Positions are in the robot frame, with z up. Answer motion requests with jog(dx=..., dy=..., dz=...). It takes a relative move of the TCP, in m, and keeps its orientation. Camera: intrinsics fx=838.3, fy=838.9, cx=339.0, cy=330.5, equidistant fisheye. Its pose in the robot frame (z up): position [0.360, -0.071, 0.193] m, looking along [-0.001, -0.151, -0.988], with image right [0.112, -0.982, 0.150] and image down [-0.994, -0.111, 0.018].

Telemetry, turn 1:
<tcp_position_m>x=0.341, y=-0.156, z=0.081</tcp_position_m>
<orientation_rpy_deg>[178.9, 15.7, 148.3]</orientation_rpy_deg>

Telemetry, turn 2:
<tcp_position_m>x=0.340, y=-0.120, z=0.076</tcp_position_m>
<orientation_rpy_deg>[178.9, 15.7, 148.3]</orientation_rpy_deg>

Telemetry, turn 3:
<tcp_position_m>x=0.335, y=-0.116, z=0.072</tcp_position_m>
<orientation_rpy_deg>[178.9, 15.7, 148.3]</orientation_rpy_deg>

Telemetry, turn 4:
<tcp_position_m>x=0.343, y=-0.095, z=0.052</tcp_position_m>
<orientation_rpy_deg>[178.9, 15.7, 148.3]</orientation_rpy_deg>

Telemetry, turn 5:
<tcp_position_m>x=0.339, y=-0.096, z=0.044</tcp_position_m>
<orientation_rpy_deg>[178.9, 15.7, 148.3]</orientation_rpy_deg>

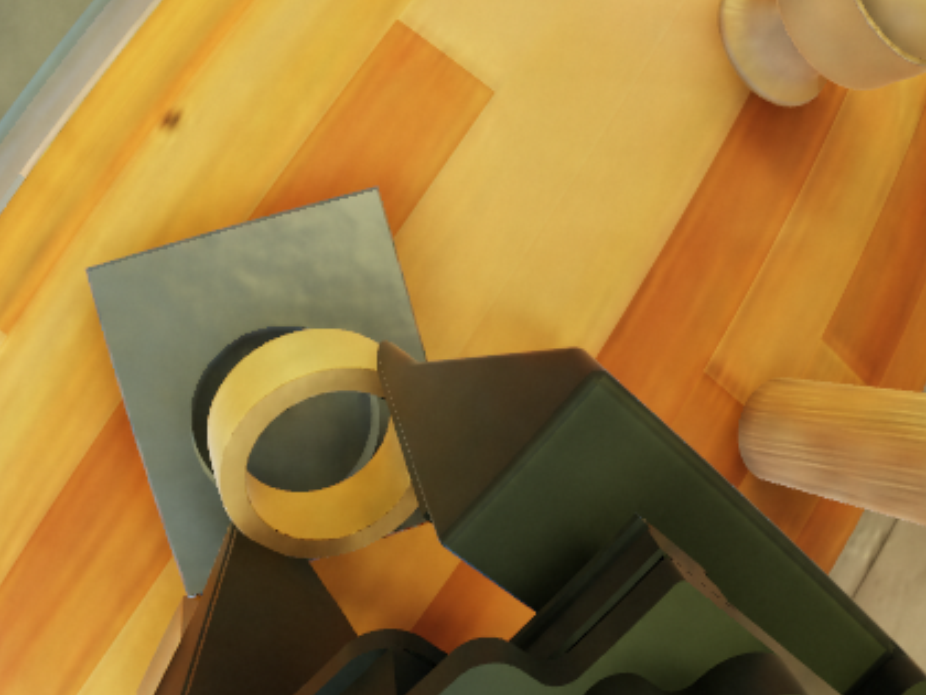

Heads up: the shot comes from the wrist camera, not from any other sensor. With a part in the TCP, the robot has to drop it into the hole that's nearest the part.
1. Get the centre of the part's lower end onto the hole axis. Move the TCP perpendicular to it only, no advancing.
jog(dx=-0.002, dy=0.003, dz=0.000)

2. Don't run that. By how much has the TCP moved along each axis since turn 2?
x=-0.001, y=0.024, z=-0.032
